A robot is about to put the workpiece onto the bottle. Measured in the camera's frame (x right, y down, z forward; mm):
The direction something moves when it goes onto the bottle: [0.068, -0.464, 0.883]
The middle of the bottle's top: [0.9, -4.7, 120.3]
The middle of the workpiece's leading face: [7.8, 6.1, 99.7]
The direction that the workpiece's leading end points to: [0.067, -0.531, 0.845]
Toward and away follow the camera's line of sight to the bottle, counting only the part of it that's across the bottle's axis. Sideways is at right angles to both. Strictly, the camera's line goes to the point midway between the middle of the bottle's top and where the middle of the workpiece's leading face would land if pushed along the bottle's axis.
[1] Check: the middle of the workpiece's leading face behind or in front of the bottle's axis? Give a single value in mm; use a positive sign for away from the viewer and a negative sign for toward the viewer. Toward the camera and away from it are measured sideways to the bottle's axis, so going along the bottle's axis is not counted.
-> -0.4
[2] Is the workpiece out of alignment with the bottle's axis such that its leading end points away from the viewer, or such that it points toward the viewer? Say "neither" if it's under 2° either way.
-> toward
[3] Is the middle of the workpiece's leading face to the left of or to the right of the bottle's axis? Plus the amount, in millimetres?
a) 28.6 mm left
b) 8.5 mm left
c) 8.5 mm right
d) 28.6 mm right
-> c
